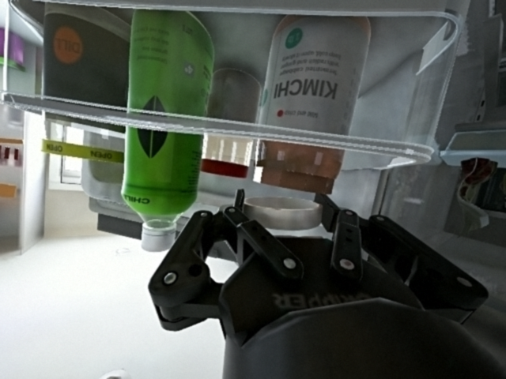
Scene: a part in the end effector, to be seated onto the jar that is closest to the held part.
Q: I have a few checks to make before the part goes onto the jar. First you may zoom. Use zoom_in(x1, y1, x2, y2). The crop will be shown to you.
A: zoom_in(190, 110, 360, 280)
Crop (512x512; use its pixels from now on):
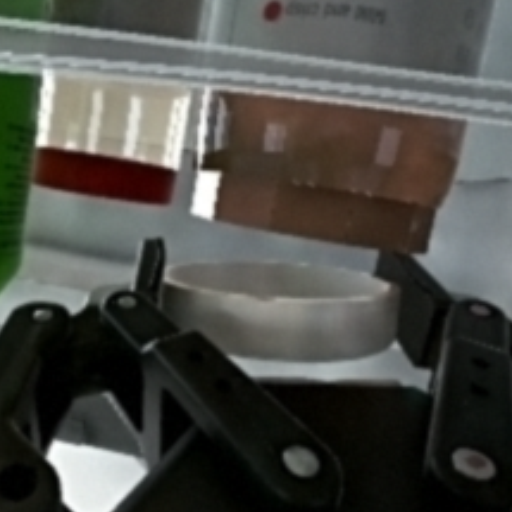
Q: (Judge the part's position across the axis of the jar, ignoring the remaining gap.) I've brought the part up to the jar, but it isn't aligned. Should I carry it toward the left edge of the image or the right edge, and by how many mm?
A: The right edge, 6.4 mm
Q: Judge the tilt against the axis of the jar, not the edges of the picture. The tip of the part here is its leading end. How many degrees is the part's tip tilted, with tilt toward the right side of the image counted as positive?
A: -7°
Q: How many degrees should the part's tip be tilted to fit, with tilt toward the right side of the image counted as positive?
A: 7°
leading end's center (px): (273, 276)
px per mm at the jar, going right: 3.5
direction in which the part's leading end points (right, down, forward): [0.03, -1.00, -0.09]
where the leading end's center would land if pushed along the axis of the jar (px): (282, 226)
